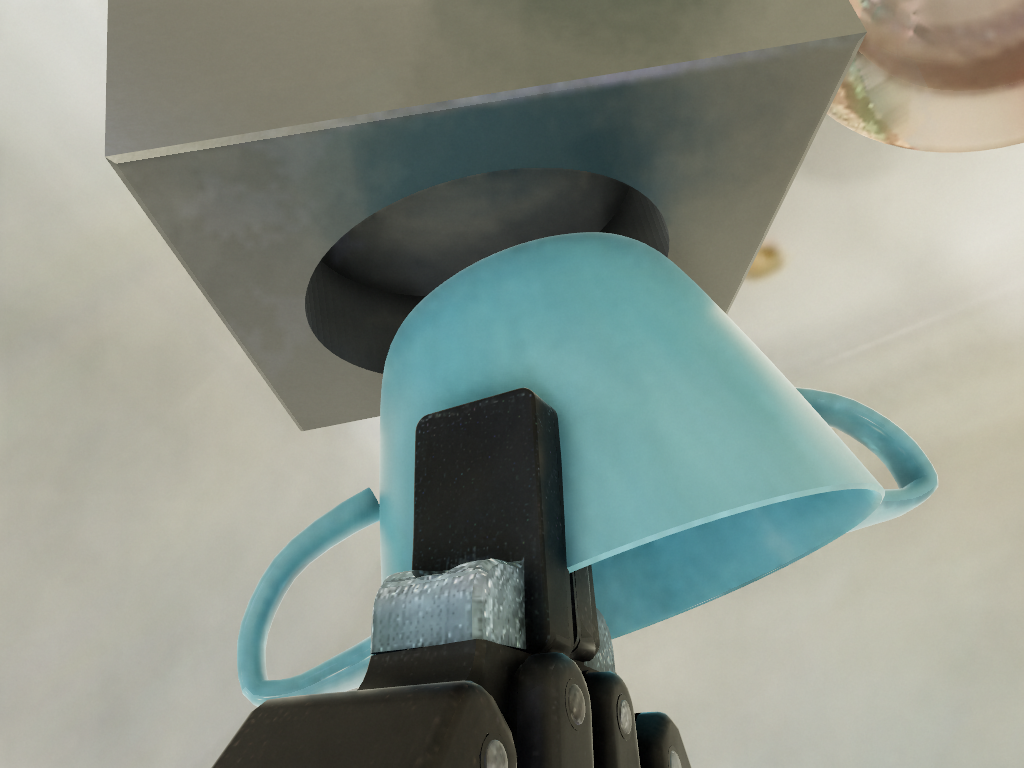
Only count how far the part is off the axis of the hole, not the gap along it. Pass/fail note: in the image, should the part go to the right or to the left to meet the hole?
To the left
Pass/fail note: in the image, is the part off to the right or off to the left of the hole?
Off to the right
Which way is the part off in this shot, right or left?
It's off to the right.
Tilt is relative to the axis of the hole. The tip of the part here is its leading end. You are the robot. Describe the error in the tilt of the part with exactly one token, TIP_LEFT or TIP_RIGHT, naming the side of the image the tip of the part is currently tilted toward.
TIP_LEFT
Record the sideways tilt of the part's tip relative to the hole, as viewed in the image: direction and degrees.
Left, 7°
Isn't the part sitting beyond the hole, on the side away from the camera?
Yes
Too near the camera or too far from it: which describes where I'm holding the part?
Too far from it.
